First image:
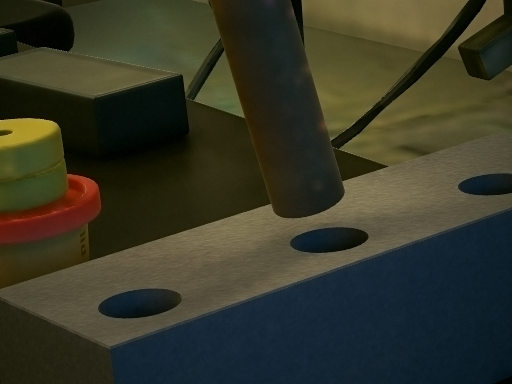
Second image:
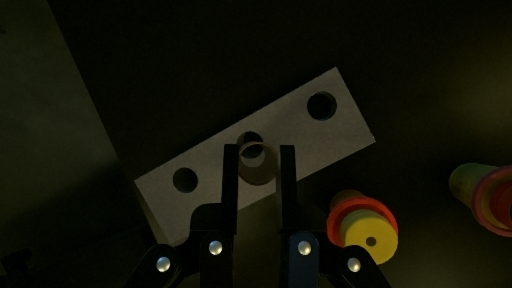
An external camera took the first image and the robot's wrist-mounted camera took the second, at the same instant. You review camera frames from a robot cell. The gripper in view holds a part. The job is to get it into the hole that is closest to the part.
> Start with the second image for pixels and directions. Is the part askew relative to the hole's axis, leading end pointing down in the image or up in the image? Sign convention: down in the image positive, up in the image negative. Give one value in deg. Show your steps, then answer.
Leading end at (252, 155)
50 mm back along its center line: (255, 159)
If it were straight, that would be at (240, 168)
The difference has a component of 8.9 px up in the image
At about 1.58 px/mm, that's 8.9 / 1.58 = 5.6 mm
Its back end leans asin(5.6 / 50) = 6° that way, so its leading end points down in the image
Answer: 6

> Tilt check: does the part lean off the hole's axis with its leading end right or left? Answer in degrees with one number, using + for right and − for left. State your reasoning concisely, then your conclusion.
Leading end at (252, 155)
50 mm back along its center line: (255, 159)
If it were straight, that would be at (240, 168)
The difference has a component of 14.4 px right
At about 1.59 px/mm, that's 14.4 / 1.59 = 9.1 mm
Its back end leans asin(9.1 / 50) = 10° that way, so its leading end points left
Answer: -10

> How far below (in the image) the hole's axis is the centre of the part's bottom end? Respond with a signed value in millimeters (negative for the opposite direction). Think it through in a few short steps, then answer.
Leading end at (252, 155), hole at (249, 145)
Gap along the axis ≈ 10.8 mm
Pushed straight in, it lands at (254, 152)
Its miss has a component of 7.7 px down in the image
Scale that way ≈ 1.18 px/mm
Offset = 7.7 / 1.18 = 6.5 mm
Answer: 6.5
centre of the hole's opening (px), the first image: (329, 239)
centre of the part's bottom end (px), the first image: (308, 200)
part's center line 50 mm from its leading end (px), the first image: (263, 46)
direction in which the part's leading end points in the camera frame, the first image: [0.27, 0.88, 0.40]
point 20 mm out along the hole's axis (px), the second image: (245, 148)
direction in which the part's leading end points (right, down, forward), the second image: [-0.04, -0.01, 1.00]
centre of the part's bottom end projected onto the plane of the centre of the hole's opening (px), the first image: (312, 235)
